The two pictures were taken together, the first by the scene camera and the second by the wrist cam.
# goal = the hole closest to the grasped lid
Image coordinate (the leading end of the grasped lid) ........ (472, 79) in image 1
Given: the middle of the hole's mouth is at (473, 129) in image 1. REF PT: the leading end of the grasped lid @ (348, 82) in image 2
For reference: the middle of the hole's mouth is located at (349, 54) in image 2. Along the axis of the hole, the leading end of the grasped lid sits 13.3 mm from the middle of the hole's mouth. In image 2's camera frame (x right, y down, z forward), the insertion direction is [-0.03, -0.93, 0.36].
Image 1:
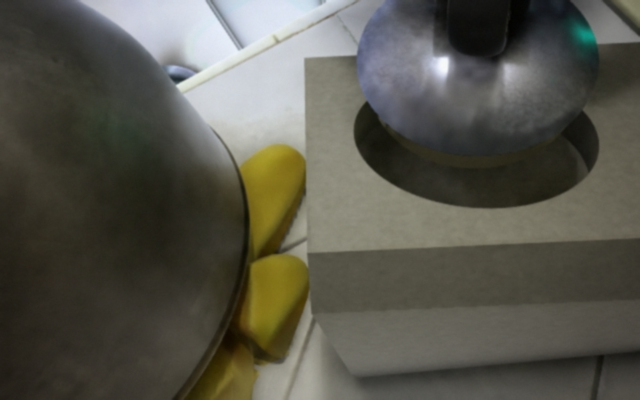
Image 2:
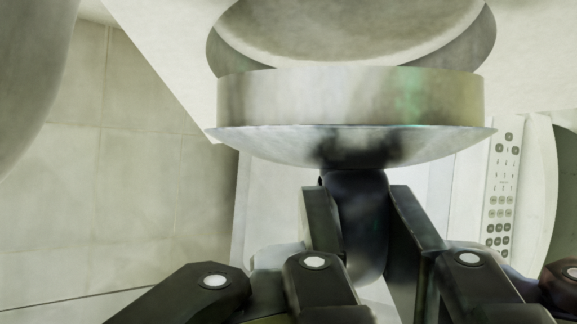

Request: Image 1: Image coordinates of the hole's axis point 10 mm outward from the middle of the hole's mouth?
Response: (476, 104)
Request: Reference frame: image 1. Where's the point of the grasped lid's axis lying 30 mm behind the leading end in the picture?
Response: (478, 16)
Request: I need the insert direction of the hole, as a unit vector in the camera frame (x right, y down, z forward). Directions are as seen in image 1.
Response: [0.04, 0.76, 0.65]
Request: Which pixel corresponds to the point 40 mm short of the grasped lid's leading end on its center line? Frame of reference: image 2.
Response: (347, 236)
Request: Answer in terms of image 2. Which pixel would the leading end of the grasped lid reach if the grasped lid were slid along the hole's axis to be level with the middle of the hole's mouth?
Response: (345, 37)
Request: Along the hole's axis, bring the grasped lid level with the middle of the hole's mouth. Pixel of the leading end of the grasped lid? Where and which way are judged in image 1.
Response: (468, 114)
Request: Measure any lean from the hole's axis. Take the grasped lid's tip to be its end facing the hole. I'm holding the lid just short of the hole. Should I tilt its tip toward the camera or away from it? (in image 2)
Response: Away from the camera.
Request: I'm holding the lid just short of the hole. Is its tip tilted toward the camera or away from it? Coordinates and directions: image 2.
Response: Toward the camera.
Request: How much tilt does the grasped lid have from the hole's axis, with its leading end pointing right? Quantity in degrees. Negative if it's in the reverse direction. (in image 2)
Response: 4
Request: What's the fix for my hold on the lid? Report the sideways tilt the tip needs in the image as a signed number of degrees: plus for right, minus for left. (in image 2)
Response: -4°
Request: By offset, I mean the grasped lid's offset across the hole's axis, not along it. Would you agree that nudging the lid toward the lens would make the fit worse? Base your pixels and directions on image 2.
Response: Yes
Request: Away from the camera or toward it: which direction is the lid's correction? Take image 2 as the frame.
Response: Away from the camera.
